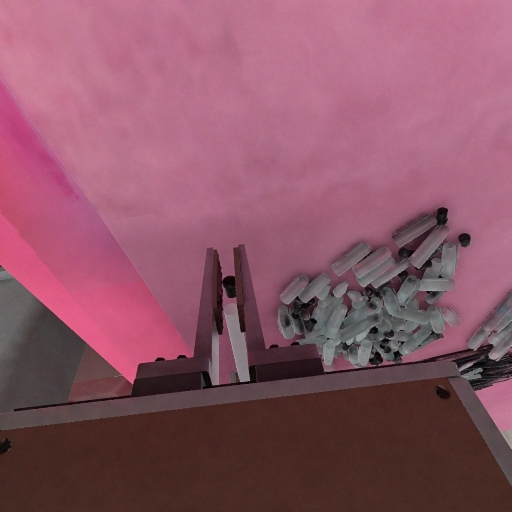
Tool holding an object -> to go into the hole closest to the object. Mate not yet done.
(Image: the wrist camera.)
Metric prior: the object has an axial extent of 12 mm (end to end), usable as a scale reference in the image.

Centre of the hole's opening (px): (231, 309)
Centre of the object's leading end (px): (232, 293)
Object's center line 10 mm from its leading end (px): (230, 282)
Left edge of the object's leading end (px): (226, 295)
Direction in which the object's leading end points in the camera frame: [0.07, 0.75, 0.66]
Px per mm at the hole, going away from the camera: 1.3
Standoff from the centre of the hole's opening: 11 mm
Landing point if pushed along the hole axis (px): (234, 305)
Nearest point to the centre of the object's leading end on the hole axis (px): (229, 297)
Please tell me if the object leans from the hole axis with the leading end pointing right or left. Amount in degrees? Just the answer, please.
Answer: 0 degrees
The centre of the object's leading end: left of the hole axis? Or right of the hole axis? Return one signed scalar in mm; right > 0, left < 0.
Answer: 2
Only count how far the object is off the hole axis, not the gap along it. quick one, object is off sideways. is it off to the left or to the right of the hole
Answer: to the right
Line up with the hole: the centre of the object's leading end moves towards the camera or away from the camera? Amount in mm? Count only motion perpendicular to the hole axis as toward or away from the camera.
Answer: Towards, 2 mm
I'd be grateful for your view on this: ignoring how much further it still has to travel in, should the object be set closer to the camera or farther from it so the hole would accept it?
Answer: closer
